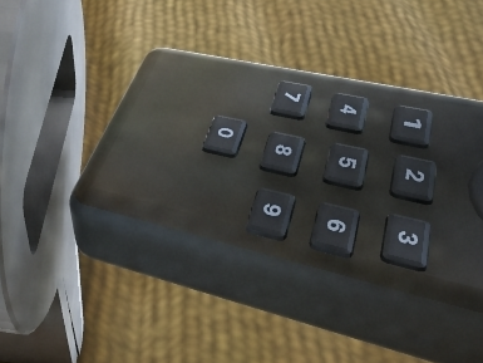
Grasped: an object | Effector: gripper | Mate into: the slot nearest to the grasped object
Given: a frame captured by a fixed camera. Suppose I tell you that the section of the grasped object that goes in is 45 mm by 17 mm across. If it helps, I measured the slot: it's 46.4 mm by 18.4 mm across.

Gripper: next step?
Swing the object's back end 8 deg up in the image and 11 deg farther from the camera, pivoting on its leading end. Then guide it straight in.
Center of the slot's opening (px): (53, 136)
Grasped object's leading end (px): (111, 141)
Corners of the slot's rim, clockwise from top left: (70, 26), (77, 91), (33, 264), (20, 198)
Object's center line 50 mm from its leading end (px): (399, 208)
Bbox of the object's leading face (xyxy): [61, 43, 150, 254]
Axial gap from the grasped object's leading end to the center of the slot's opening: 11.4 mm
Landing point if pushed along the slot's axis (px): (53, 137)
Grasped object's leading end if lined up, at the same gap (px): (111, 141)
